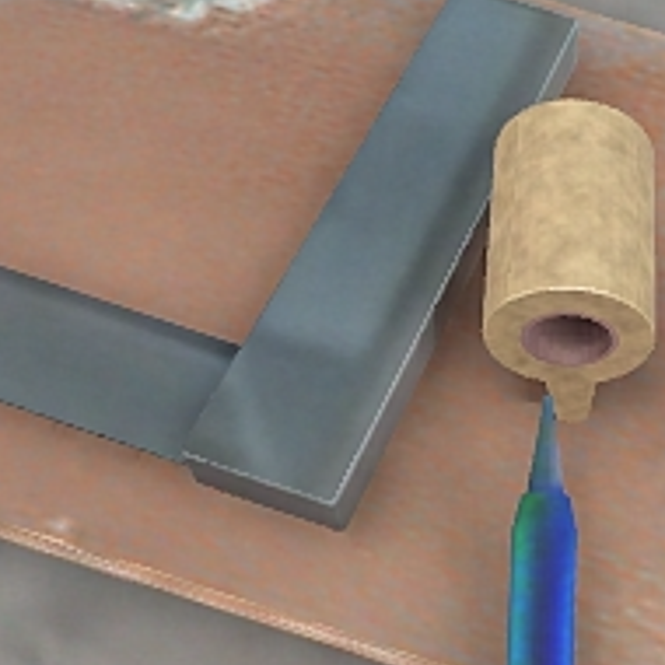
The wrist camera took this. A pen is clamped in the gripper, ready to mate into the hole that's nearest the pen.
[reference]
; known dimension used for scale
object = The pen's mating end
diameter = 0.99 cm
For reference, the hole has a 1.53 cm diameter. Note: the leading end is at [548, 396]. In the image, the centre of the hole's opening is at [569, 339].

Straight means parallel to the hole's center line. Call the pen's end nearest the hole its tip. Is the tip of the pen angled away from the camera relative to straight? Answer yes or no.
no
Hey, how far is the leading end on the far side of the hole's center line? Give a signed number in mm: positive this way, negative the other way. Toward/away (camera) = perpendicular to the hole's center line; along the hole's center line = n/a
3.2
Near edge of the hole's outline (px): [570, 315]
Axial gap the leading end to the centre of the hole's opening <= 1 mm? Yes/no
No
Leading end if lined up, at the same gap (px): [567, 388]
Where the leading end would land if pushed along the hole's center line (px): [550, 348]
